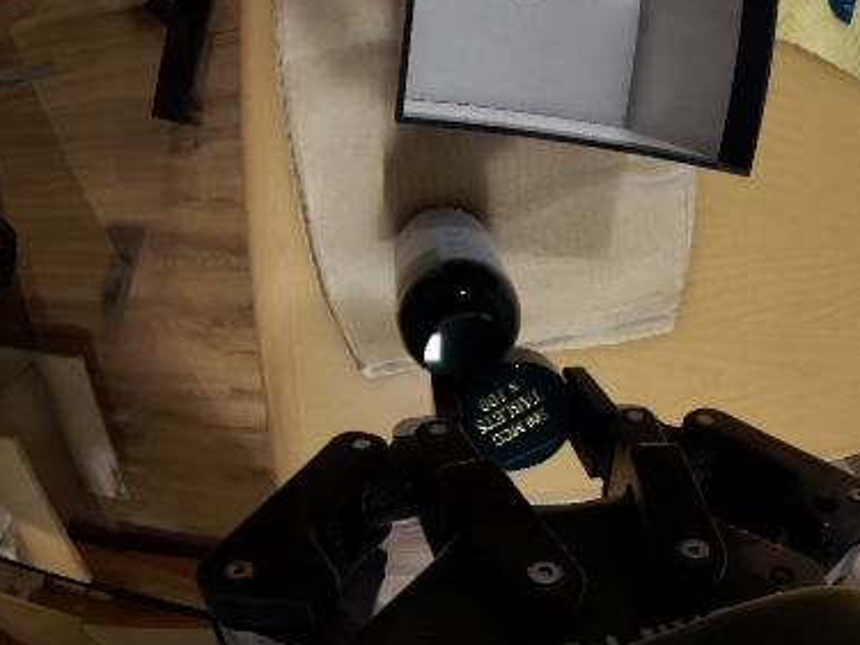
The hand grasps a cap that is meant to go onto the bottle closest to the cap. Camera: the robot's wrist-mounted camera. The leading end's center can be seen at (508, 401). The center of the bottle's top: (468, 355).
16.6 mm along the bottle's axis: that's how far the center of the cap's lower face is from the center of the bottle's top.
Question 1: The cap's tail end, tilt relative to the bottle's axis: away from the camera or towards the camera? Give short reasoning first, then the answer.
If it were straight, the cap would be seen about 40° from end-on
It's seen about 28° from end-on
Its tail end leans 40 - 28 = 12° towards the camera, so its leading end points away from the camera
Answer: towards
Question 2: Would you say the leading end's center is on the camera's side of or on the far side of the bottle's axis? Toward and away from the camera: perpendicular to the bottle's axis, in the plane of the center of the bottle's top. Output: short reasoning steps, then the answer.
Leading end at (508, 401), bottle at (468, 355)
Gap along the axis ≈ 16.6 mm
Pushed straight on, it lands at (500, 374)
Its miss has a component of 27.2 px away from the camera
Scale that way ≈ 2.29 px/mm
Offset = 27.2 / 2.29 = 11.9 mm
Answer: far side
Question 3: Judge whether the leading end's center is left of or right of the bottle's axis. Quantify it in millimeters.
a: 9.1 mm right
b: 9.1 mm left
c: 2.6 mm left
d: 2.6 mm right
a
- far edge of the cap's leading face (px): (521, 449)
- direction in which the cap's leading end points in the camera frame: [0.05, -0.22, 0.97]
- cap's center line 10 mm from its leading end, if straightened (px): (514, 420)
